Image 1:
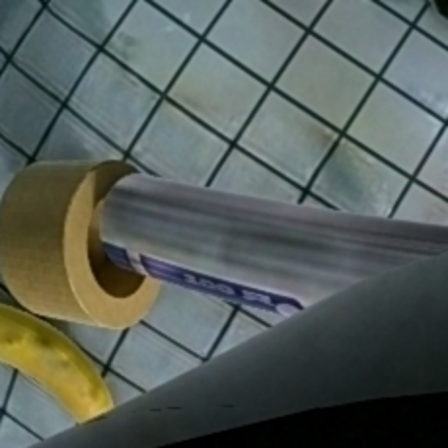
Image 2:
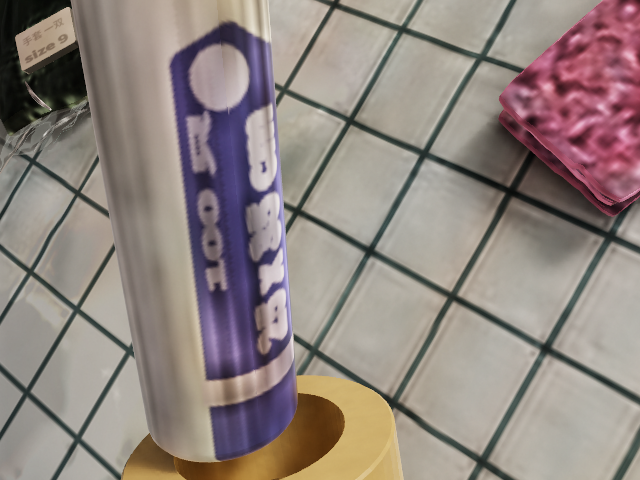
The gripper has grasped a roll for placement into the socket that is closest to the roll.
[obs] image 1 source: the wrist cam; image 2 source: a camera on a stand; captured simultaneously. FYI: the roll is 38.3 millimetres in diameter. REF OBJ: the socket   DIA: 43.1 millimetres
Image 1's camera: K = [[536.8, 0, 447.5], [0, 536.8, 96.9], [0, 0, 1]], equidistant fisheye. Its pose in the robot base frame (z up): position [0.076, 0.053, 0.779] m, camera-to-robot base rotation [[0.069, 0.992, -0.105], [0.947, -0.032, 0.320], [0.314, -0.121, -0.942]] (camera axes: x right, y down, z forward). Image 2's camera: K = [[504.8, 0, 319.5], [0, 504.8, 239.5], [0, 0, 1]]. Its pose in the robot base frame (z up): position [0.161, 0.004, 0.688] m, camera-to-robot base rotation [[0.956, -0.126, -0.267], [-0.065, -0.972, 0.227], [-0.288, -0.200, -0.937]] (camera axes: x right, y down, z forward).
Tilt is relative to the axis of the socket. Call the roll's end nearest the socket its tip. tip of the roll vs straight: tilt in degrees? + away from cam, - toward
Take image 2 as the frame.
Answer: +11°
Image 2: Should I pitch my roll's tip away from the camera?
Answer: No.
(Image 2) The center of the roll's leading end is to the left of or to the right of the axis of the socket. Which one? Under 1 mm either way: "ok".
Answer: Left
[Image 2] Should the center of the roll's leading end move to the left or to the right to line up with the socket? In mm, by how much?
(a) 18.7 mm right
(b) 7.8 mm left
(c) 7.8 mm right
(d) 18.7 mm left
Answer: c
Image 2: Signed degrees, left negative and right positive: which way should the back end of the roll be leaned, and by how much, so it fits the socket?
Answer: -4°
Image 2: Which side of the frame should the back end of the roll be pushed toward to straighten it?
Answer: Left
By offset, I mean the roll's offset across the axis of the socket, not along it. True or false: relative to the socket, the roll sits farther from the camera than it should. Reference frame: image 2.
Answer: True
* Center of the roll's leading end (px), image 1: x=129, y=220
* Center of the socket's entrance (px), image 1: x=121, y=244
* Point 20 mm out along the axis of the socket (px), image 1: x=160, y=247
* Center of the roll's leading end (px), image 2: x=225, y=415
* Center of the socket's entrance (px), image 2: x=260, y=433
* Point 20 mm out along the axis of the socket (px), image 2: x=246, y=358
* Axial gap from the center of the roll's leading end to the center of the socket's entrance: 3.9 mm
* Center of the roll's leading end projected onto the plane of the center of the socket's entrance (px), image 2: x=228, y=429
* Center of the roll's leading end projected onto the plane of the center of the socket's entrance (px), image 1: x=122, y=219
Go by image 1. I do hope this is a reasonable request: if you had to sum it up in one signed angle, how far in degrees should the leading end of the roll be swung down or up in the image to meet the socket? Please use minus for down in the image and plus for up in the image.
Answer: -10°
